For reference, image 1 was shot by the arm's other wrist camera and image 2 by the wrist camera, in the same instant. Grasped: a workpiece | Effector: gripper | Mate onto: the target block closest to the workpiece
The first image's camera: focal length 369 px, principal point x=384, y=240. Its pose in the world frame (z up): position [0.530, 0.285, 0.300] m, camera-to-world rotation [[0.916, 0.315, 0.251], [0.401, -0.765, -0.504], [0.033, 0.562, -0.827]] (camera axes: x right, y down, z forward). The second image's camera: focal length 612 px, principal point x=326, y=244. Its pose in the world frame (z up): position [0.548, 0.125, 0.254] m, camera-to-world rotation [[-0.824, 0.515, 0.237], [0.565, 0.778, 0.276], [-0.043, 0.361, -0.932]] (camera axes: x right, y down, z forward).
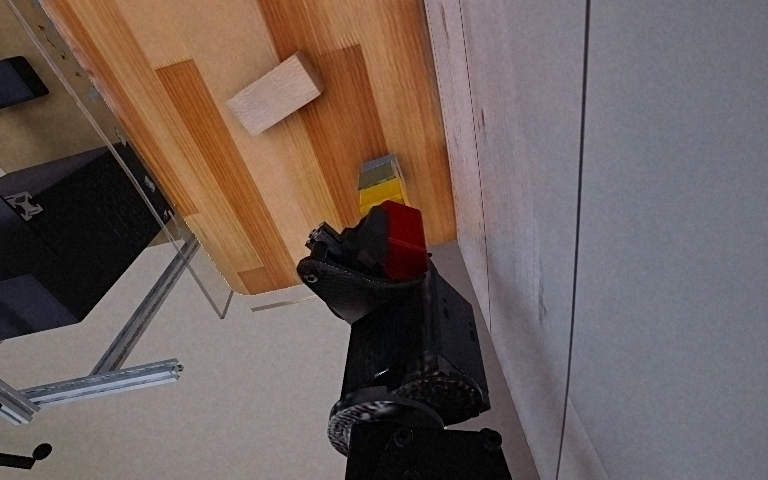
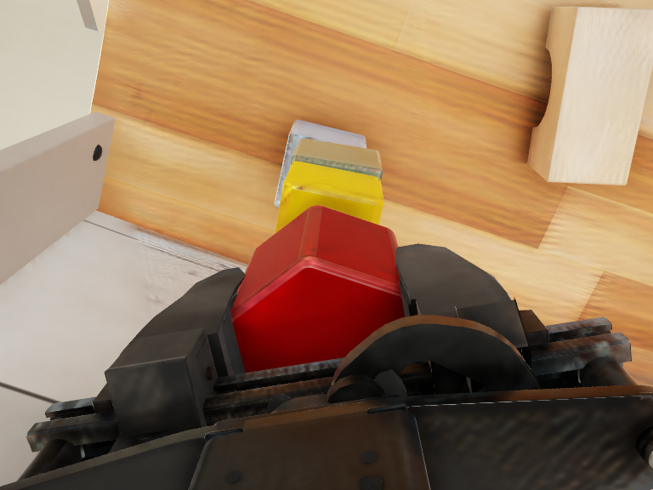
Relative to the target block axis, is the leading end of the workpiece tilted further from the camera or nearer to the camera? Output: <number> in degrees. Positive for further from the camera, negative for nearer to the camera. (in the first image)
0
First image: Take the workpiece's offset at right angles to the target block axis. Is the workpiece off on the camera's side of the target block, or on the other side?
the camera's side
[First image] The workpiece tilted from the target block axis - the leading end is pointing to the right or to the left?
right
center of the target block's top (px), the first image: x=387, y=220
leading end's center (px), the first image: x=392, y=228
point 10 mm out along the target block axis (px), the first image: x=388, y=228
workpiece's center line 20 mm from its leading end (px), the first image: x=393, y=247
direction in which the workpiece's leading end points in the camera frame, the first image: [0.01, -0.57, 0.82]
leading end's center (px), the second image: x=329, y=280
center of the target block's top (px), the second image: x=324, y=241
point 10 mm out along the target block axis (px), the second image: x=322, y=254
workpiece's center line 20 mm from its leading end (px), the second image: x=327, y=312
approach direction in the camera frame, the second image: [0.04, -0.36, 0.93]
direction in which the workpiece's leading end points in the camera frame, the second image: [0.03, -0.32, 0.95]
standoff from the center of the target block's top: 17.5 mm
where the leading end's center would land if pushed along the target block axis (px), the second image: x=331, y=255
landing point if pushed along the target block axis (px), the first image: x=391, y=214
